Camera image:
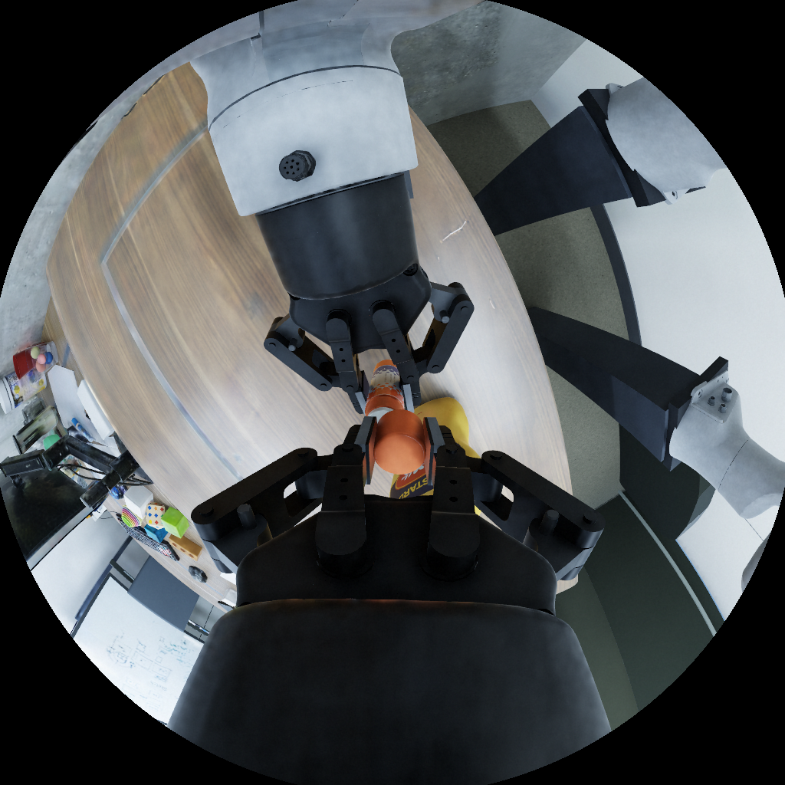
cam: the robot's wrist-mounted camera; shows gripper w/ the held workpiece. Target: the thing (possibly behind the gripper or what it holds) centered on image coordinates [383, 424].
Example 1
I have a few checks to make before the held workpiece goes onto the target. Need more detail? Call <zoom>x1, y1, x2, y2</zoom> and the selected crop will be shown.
<zoom>350, 370, 460, 480</zoom>
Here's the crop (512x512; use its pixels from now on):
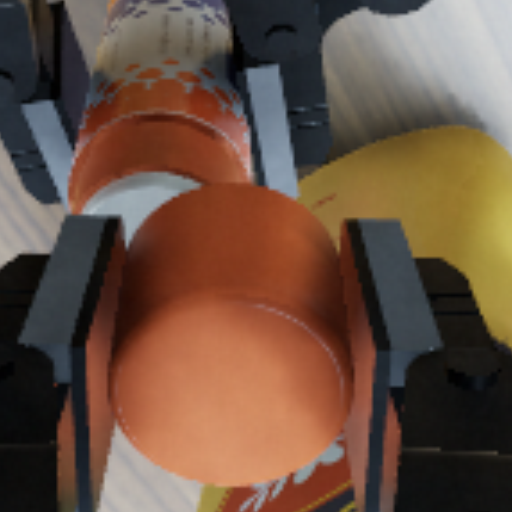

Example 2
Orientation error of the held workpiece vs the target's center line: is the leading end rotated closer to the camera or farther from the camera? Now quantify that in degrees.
0 degrees

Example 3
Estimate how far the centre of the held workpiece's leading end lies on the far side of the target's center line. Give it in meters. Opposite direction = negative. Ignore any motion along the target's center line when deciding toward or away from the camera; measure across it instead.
-0.006

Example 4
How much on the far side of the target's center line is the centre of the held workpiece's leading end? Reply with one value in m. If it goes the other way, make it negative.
-0.006

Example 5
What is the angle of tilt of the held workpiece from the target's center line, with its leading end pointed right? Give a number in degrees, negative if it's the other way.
0
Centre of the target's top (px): [153, 254]
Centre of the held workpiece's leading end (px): [231, 279]
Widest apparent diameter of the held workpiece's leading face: 219 px
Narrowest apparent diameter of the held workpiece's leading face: 186 px
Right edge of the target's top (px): [236, 258]
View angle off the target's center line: 31 degrees
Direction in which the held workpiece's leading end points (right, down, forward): [0.03, -0.41, 0.91]
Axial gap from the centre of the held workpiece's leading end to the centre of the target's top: 0.016 m
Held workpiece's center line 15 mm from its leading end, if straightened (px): [231, 348]
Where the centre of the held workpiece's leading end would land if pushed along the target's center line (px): [231, 218]
